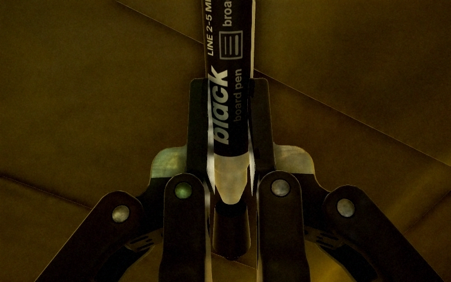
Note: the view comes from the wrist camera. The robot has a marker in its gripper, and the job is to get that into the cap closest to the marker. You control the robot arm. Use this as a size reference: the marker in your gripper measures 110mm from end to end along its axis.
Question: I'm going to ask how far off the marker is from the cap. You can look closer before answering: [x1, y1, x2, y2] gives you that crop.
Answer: [130, 110, 300, 280]
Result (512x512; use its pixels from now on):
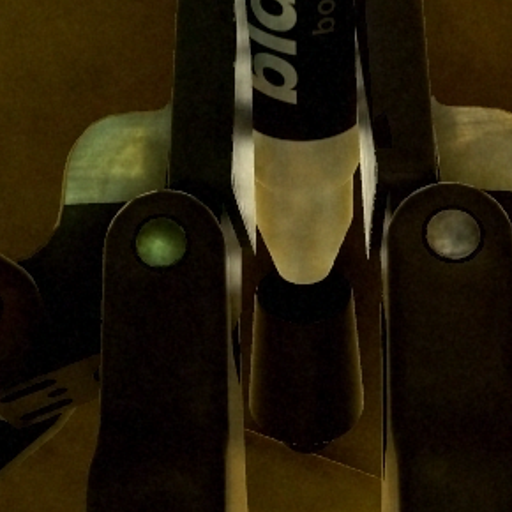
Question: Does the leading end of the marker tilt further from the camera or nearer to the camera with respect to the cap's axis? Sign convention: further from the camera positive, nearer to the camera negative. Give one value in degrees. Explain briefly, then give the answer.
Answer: If it were straight, the marker would be seen about 52° from end-on
It's seen about 50° from end-on
Its rear end leans 52 - 50 = 2° nearer to the camera, so its leading end points further from the camera
Answer: 2
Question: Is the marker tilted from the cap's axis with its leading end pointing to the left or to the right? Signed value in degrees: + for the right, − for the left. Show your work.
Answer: Leading end at (304, 266)
30 mm back along its center line: (302, 97)
If it were straight, that would be at (300, 95)
The difference has a component of 1.8 px to the right
At about 7.24 px/mm, that's 1.8 / 7.24 = 0.2 mm
Its rear end leans asin(0.2 / 30) = 0° that way
Answer: 0
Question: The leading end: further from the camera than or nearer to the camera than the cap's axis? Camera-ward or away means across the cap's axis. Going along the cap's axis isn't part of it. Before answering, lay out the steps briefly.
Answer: Leading end at (304, 266), cap at (303, 293)
Gap along the axis ≈ 7.1 mm
Pushed straight in, it lands at (304, 303)
Its miss has a component of 10.0 px nearer to the camera
Scale that way ≈ 4.2 px/mm
Offset = 10.0 / 4.2 = 2.4 mm
Answer: nearer
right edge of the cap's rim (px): (350, 292)
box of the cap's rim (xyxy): [257, 263, 350, 324]
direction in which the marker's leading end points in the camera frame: [0.02, 0.86, 0.52]
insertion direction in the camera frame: [0.02, 0.87, 0.50]
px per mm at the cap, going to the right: 6.4
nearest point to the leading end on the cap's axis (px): (303, 257)
